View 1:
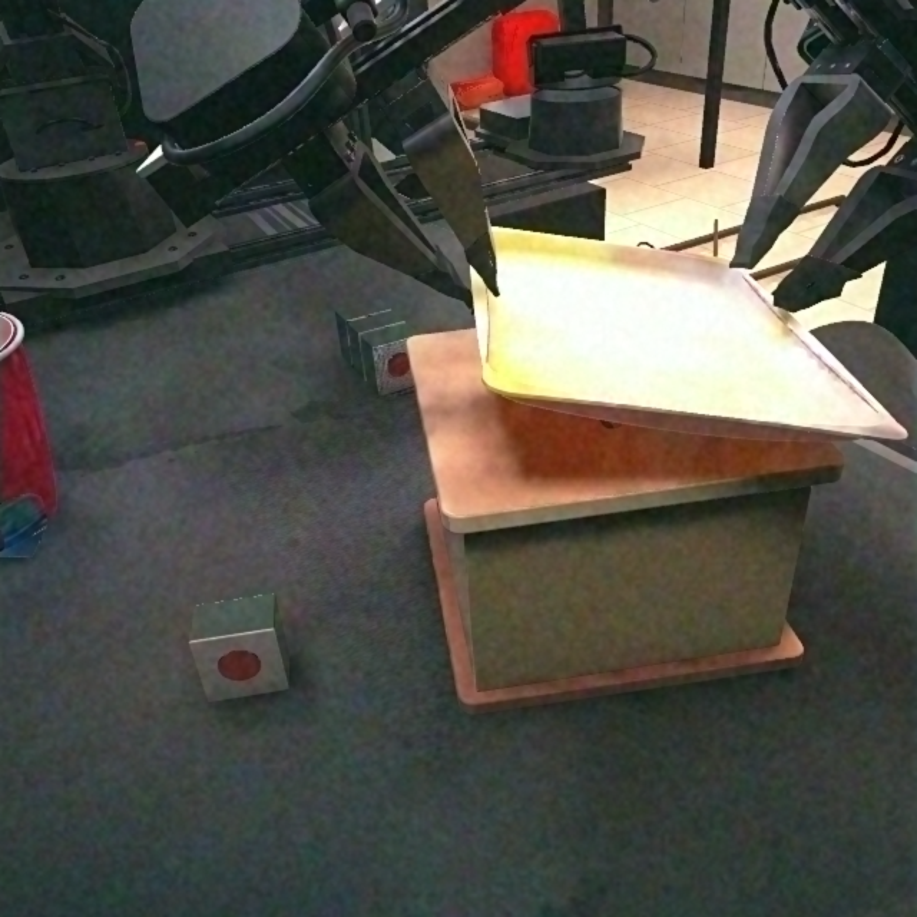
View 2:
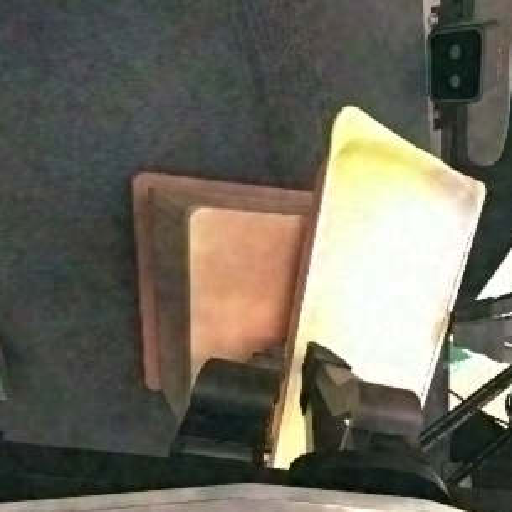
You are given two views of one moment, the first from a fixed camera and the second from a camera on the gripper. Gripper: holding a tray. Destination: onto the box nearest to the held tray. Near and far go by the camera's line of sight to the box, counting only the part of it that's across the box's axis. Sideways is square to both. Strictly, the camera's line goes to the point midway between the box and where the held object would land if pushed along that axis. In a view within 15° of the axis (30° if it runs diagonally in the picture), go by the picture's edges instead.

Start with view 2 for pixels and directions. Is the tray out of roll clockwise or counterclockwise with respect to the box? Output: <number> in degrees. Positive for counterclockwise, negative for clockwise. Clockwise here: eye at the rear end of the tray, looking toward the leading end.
-7

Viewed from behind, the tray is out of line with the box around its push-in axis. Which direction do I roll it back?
Counterclockwise

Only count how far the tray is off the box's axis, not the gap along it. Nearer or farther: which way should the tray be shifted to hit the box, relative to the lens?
Nearer

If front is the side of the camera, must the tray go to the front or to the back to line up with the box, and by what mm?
To the front, 9.8 mm.

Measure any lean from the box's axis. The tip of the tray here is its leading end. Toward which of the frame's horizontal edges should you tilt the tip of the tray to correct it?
Toward the top edge

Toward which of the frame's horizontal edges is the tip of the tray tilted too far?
Toward the bottom edge

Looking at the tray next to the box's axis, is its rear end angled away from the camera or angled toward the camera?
Away

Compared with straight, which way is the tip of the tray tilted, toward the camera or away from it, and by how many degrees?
Toward the camera, 8°
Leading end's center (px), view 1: (633, 332)
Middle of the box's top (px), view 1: (595, 389)
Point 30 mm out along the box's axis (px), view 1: (597, 325)
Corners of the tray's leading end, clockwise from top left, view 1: (471, 250), (720, 284), (881, 459), (490, 412)
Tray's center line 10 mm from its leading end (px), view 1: (638, 310)
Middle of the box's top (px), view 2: (321, 349)
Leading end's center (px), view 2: (369, 345)
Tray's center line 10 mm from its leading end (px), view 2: (382, 351)
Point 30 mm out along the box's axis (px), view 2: (351, 372)
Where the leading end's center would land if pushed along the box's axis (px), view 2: (349, 332)
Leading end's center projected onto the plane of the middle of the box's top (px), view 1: (631, 374)
